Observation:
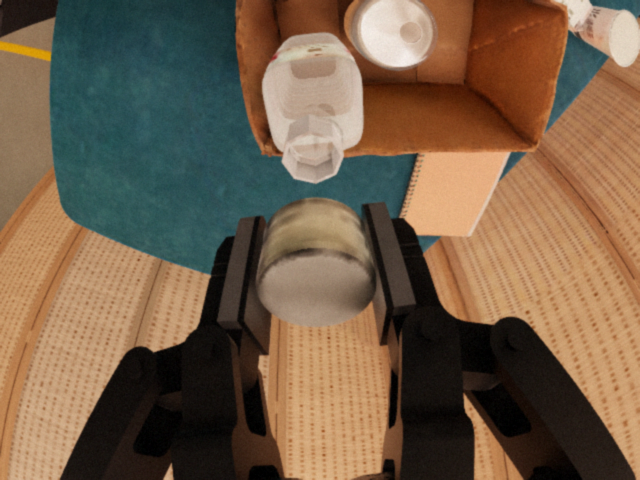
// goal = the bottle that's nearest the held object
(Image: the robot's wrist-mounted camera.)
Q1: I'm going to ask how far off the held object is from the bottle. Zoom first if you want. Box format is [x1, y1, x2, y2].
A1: [130, 0, 440, 310]
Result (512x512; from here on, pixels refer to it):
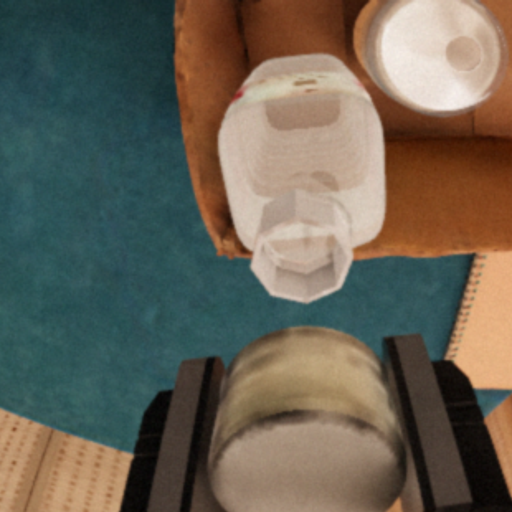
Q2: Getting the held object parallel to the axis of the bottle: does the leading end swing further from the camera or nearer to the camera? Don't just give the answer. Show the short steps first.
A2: If it were straight, the held object would be seen about 48° from end-on
It's seen about 38° from end-on
Its back end leans 48 - 38 = 10° nearer to the camera, so its leading end points further from the camera
=> Nearer
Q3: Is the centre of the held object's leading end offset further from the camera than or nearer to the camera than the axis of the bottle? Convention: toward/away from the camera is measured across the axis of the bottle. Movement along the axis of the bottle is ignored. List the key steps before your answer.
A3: Leading end at [306, 401], bottle at [301, 261]
Gap along the axis ≈ 45.5 mm
Pushed straight on, it lands at [302, 269]
Its miss has a component of 7.8 px further from the camera
Scale that way ≈ 3.28 px/mm
Offset = 7.8 / 3.28 = 2.4 mm
=> Further
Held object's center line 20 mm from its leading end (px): [308, 481]
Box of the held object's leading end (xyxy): [220, 325, 391, 461]
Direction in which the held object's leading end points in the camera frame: [-0.03, -0.61, 0.79]
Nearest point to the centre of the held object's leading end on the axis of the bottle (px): [304, 392]
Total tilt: 10°
